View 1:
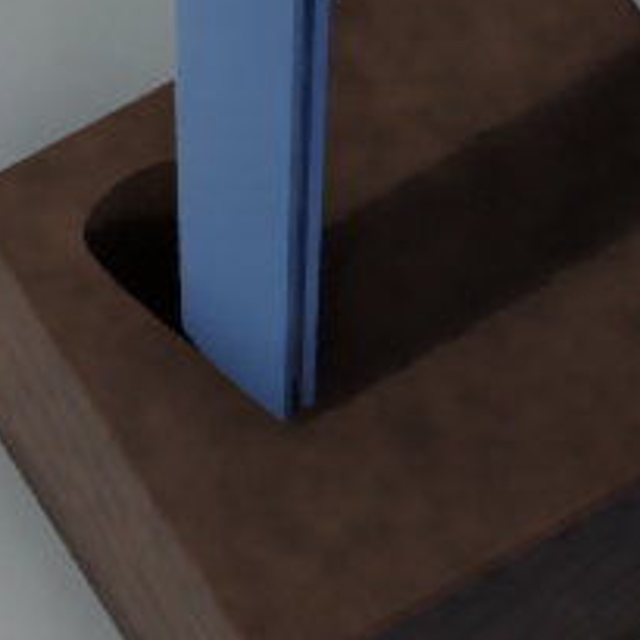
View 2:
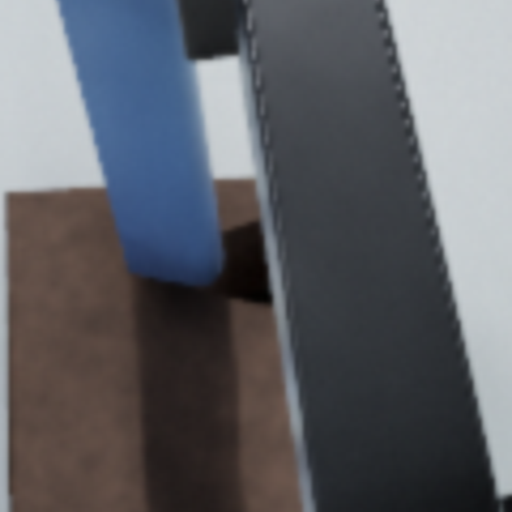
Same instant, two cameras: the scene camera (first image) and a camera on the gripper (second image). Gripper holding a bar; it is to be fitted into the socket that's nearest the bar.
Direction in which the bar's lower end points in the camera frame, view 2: [0.12, 0.35, 0.93]
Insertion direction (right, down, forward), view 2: [0.13, 0.34, 0.93]
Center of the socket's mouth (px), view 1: (194, 264)

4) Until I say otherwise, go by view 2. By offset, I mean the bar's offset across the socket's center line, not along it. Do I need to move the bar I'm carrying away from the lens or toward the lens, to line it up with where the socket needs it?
I need to move it toward the lens.
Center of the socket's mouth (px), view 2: (244, 263)
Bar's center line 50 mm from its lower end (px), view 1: (256, 37)
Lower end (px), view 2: (175, 259)
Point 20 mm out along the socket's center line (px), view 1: (197, 151)
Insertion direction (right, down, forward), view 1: [-0.03, 0.40, 0.92]
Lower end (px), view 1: (254, 346)
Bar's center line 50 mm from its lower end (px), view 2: (147, 117)

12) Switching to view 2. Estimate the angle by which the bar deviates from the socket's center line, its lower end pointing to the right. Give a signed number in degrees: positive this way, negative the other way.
-1

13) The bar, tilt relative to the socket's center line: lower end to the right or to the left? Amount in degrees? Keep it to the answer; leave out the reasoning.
Left, 1°
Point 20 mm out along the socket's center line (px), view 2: (235, 214)

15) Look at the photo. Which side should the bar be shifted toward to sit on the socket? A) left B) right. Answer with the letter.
B

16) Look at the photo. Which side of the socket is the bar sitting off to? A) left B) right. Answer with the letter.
A
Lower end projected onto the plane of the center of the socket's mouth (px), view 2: (177, 265)
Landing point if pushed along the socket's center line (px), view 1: (253, 359)
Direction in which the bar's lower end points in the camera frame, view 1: [-0.02, 0.41, 0.91]
